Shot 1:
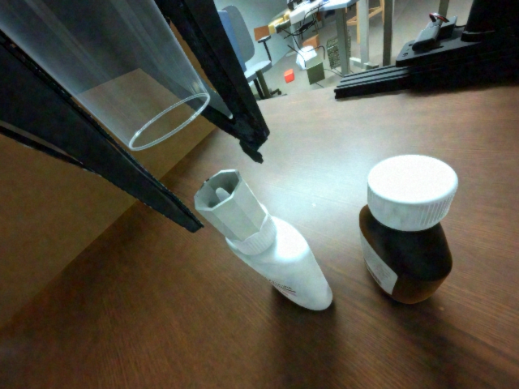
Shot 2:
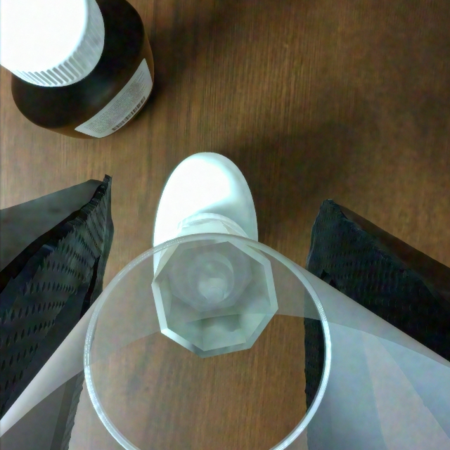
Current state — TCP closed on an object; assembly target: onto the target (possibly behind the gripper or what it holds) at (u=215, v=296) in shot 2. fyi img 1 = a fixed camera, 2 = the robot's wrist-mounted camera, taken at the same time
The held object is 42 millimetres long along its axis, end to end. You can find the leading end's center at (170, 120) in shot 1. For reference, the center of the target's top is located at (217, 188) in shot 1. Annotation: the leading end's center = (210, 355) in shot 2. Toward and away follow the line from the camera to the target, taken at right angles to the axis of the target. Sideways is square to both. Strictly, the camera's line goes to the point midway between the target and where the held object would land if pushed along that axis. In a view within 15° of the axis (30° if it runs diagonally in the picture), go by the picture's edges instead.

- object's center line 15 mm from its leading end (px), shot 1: (131, 71)
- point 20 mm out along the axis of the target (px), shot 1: (186, 153)
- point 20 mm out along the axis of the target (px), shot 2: (223, 332)
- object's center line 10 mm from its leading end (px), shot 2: (216, 391)
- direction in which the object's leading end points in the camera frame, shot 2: [-0.09, -0.06, 0.99]
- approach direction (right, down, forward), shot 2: [-0.08, -0.11, 0.99]
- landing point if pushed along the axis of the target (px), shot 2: (202, 290)
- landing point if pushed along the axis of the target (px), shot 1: (222, 184)
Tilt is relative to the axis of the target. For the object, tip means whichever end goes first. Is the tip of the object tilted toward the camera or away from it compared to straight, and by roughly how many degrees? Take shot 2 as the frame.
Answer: Away from the camera, 3°
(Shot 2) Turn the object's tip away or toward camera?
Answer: toward
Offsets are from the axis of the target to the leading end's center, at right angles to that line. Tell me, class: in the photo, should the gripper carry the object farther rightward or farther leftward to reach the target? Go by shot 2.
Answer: It should carry it farther rightward.
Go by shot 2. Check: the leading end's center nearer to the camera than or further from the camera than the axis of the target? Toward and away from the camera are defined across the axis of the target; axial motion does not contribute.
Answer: nearer
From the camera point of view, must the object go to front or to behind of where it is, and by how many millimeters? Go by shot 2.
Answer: To behind, 1.7 mm
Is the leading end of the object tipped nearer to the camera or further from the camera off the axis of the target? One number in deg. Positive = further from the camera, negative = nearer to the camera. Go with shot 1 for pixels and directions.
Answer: 3
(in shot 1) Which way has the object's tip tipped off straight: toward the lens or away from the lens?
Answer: Away from the lens, by 3°.
